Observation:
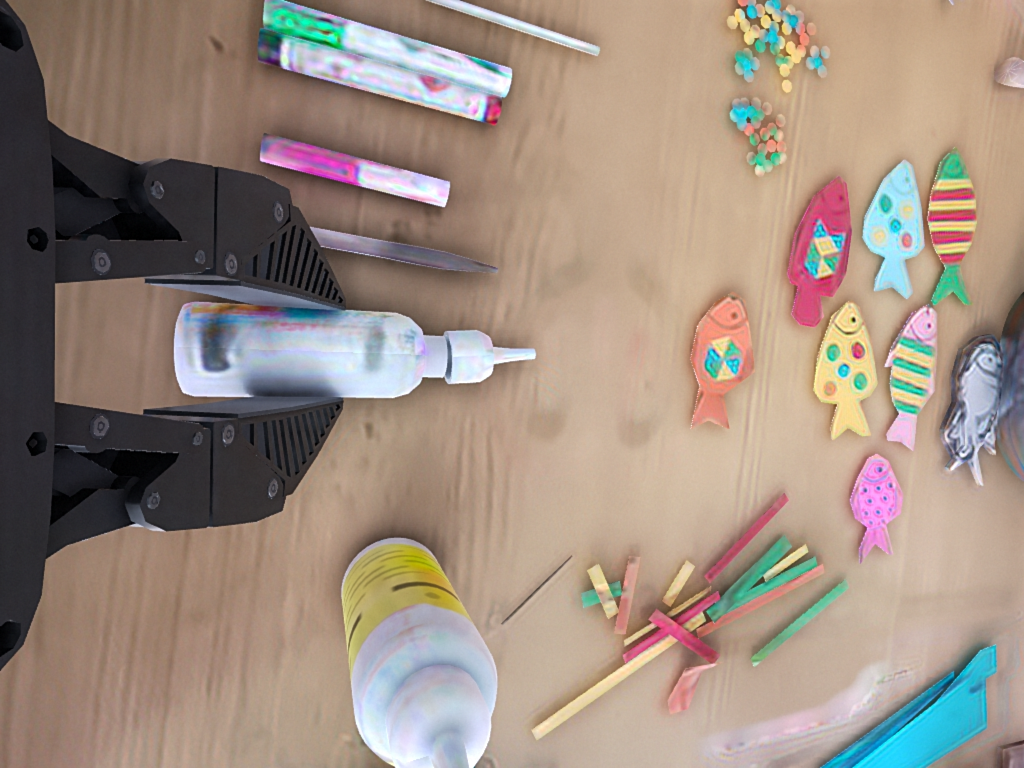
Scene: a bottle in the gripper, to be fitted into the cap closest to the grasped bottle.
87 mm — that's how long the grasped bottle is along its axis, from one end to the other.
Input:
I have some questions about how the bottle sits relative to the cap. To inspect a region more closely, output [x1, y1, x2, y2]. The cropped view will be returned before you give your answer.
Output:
[310, 270, 500, 460]
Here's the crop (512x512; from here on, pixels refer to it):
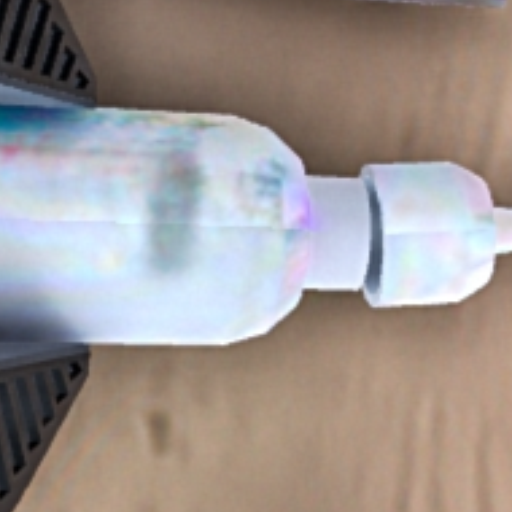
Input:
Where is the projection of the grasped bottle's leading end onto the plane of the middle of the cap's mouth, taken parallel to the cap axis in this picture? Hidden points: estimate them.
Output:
[369, 233]
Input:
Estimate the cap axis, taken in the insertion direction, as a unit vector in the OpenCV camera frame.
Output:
[0.95, -0.06, 0.32]
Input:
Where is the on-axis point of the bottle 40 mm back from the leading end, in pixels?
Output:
[57, 224]
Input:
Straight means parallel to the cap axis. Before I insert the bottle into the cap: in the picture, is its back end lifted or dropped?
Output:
Lifted
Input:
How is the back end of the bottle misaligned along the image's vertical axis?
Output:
Tilted up
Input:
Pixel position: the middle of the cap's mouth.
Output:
[369, 235]
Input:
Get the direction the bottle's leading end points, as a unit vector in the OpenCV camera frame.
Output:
[0.94, 0.01, 0.34]
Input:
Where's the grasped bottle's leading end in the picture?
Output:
[357, 233]
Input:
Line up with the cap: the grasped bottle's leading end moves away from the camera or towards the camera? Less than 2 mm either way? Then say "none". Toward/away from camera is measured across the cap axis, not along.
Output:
none
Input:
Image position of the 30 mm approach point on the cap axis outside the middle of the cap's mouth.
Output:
[149, 244]
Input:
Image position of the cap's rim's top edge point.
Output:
[366, 175]
